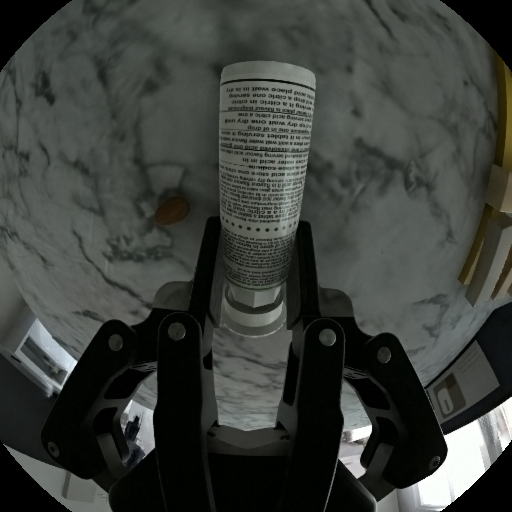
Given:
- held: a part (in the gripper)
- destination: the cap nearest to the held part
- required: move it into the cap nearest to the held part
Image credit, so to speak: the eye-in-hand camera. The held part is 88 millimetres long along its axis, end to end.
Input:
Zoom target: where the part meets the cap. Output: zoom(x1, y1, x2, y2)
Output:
zoom(150, 160, 410, 420)
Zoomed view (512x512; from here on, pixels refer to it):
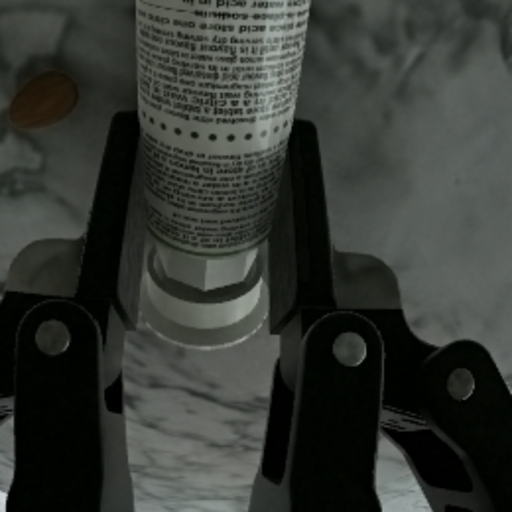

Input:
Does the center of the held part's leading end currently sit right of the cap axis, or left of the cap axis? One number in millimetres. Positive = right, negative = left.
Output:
0.2

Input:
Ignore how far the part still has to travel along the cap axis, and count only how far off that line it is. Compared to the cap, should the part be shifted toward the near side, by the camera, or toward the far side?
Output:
Toward the far side, 1.6 mm.

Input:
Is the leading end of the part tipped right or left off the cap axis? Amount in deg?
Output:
0°

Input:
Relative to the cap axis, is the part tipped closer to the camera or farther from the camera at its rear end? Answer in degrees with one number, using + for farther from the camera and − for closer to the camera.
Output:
-4

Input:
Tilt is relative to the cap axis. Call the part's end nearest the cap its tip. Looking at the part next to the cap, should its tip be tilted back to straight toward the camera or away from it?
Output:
Its tip should be tilted back toward the camera.
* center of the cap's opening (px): [205, 261]
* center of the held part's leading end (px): [206, 252]
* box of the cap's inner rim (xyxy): [154, 230, 255, 298]
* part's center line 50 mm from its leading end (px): [220, 43]
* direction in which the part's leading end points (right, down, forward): [-0.05, 0.81, 0.59]
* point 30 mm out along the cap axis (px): [211, 151]
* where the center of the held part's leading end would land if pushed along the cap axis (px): [205, 265]
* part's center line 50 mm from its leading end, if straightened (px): [218, 38]
